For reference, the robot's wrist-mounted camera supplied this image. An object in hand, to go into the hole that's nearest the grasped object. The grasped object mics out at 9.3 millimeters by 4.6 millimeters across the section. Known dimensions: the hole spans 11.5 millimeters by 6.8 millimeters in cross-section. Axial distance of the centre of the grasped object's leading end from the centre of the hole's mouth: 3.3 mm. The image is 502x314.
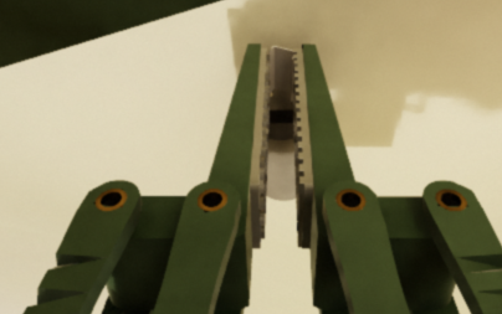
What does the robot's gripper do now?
Tilt the object's back end 2° left, pivoting on its leading end. Twist it 23° counterclockwise, as seen from its back end. Move the object 8 mm towards the camera. Then slide it straight in.
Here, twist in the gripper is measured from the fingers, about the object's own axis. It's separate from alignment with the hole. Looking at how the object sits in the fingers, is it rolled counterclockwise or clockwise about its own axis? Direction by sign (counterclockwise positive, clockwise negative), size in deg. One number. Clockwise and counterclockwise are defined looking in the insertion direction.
-23
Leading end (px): (282,94)
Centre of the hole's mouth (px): (281,116)
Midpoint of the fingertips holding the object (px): (281,77)
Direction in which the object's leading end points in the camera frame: [-0.01, 0.77, 0.63]
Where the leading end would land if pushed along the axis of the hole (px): (282,100)
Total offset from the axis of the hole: 8 mm
